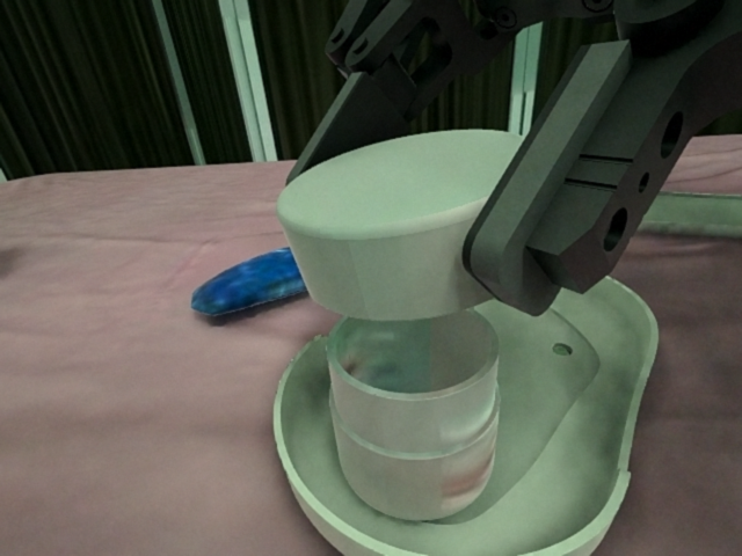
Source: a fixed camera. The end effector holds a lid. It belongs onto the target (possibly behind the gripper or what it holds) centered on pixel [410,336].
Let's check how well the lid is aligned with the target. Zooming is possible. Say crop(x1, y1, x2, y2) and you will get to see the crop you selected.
crop(250, 160, 600, 510)
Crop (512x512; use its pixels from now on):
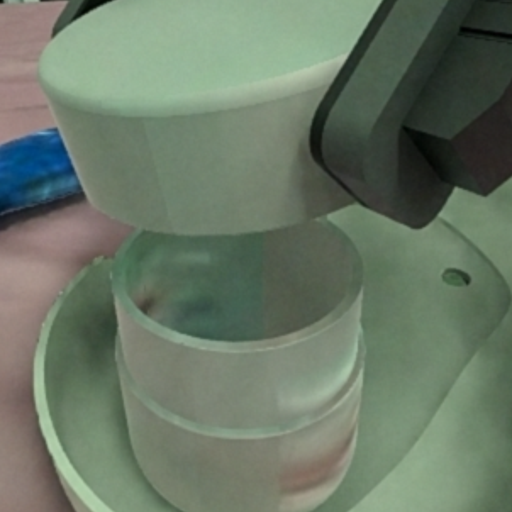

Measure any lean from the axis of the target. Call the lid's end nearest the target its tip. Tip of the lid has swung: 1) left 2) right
2

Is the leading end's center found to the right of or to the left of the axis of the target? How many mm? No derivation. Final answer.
1.9 mm right

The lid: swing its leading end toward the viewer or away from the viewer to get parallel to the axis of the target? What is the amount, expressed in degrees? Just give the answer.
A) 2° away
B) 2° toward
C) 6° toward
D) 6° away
C

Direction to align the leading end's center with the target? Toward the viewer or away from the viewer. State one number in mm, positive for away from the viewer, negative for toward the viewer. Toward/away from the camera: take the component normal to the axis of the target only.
-0.7

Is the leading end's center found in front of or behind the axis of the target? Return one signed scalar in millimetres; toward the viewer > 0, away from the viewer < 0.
-0.7
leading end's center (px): (240, 125)
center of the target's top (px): (233, 257)
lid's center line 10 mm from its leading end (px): (230, 68)
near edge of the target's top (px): (236, 352)
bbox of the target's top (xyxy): [110, 195, 364, 351]
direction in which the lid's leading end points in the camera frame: [0.21, 0.82, 0.53]
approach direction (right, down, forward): [0.08, 0.88, 0.46]
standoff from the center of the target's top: 25.9 mm
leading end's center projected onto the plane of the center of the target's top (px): (244, 255)
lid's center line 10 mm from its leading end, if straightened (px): (238, 65)
